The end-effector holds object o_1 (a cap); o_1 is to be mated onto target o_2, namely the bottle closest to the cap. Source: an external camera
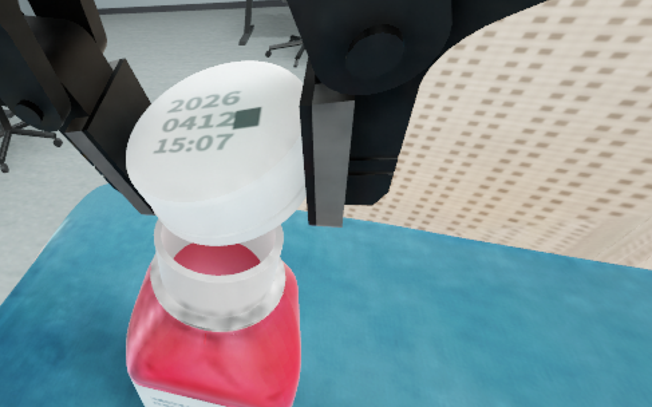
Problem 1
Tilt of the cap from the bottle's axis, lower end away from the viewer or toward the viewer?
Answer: Away
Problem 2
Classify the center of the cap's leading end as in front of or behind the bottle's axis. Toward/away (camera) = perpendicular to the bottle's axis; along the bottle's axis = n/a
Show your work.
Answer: Lower end at (226, 174), bottle at (216, 229)
Gap along the axis ≈ 13.0 mm
Pushed straight on, it lands at (224, 212)
Its miss has a component of 17.0 px away from the viewer
Scale that way ≈ 2.54 px/mm
Offset = 17.0 / 2.54 = 6.7 mm
=> Behind
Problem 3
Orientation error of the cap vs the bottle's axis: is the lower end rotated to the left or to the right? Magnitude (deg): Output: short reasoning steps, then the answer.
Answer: Lower end at (226, 174)
10 mm back along its center line: (215, 146)
If it were straight, that would be at (228, 137)
The difference has a component of 12.7 px to the left
At about 4.5 px/mm, that's 12.7 / 4.5 = 2.8 mm
Its top leans asin(2.8 / 10) = 16° that way, so its lower end points to the right
=> 16° right
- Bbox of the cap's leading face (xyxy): [154, 115, 315, 246]
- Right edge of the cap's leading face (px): (315, 158)
